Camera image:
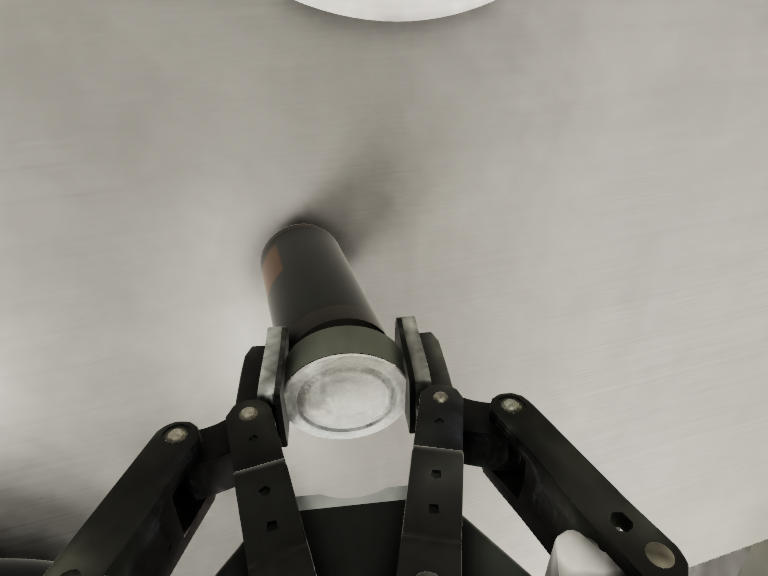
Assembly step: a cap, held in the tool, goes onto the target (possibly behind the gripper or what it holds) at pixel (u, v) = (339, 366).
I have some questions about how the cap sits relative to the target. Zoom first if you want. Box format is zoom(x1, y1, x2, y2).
zoom(240, 240, 480, 480)
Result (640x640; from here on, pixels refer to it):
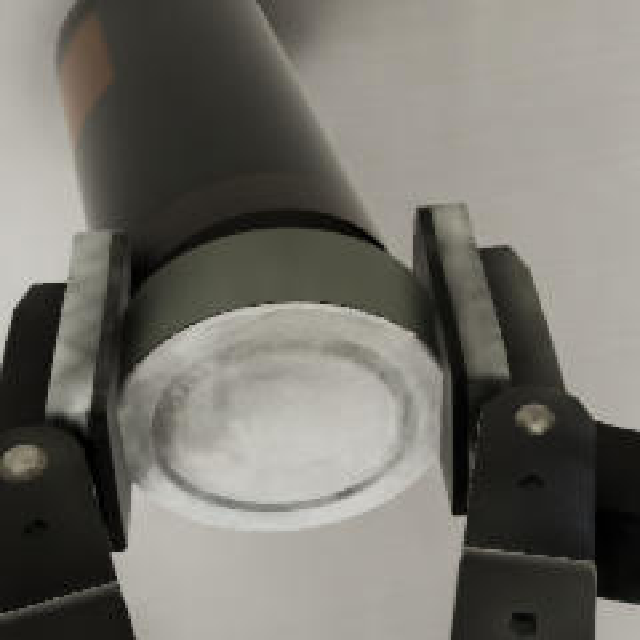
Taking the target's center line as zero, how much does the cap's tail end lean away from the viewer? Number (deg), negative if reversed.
+7.0
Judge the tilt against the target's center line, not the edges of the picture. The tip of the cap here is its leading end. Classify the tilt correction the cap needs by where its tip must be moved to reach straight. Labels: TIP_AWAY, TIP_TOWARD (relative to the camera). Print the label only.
TIP_AWAY
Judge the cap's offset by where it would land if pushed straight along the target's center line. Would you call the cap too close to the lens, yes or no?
Yes
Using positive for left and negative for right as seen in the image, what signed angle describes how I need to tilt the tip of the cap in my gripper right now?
11.7°
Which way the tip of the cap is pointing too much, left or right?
It points too much to the right.
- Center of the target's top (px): [266, 337]
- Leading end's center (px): [278, 347]
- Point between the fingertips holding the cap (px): [273, 260]
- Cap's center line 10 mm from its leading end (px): [283, 409]
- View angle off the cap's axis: 47.4°
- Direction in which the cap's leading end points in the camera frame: [-0.12, -0.62, 0.77]
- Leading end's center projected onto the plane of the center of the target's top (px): [260, 300]
